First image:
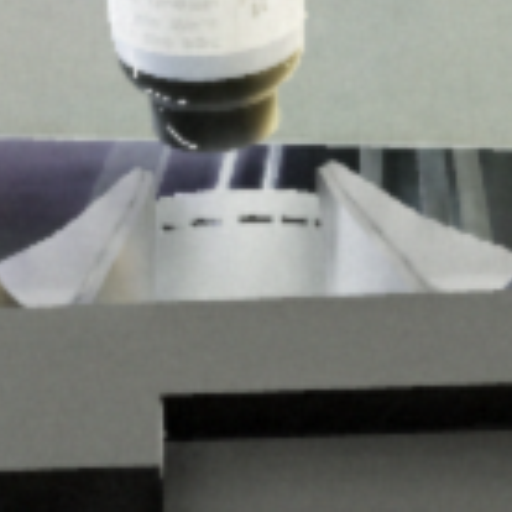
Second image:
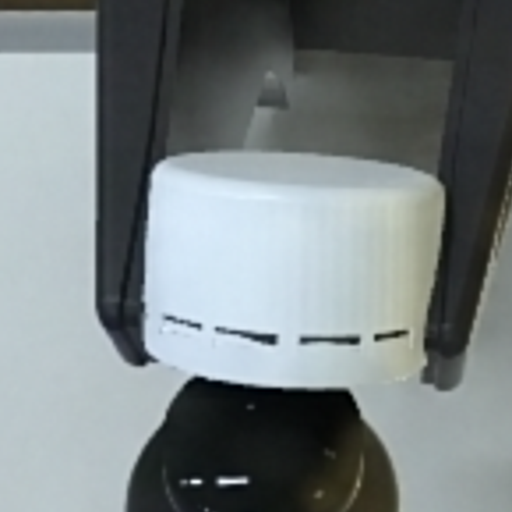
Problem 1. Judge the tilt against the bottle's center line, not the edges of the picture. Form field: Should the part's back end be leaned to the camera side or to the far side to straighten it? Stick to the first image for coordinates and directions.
The back end should be leaned 37° to the far side.

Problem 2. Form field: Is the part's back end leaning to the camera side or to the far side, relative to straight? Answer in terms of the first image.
The back end leans 37° to the camera side.

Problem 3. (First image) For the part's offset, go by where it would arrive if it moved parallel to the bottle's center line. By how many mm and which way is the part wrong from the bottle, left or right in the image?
2 mm right

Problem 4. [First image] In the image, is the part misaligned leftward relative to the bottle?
No

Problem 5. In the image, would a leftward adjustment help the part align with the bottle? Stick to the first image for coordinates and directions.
Yes
